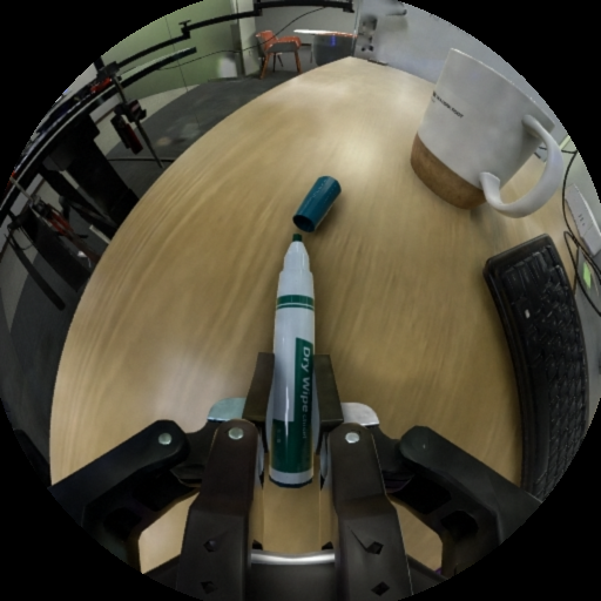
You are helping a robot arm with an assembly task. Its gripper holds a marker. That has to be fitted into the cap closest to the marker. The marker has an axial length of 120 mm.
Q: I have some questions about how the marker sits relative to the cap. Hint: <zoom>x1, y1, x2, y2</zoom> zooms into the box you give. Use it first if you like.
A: <zoom>220, 180, 340, 300</zoom>
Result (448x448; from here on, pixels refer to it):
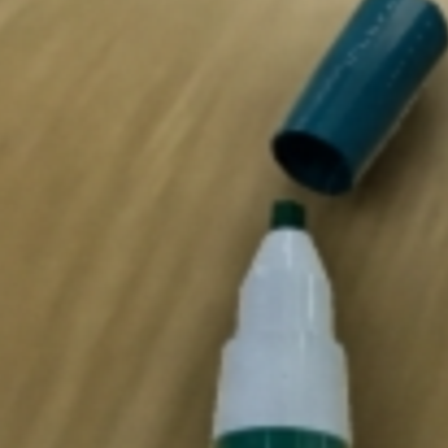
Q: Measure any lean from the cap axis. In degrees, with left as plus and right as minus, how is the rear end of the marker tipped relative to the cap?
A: -25°
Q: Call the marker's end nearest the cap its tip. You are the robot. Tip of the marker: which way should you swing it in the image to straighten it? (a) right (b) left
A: a
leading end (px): (285, 199)
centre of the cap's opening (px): (311, 163)
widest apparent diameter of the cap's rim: 88 px
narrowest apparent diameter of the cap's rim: 49 px
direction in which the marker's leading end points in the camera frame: [0.02, -0.95, 0.30]
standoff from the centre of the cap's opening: 7.9 mm
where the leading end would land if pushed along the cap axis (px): (310, 160)
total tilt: 26 deg
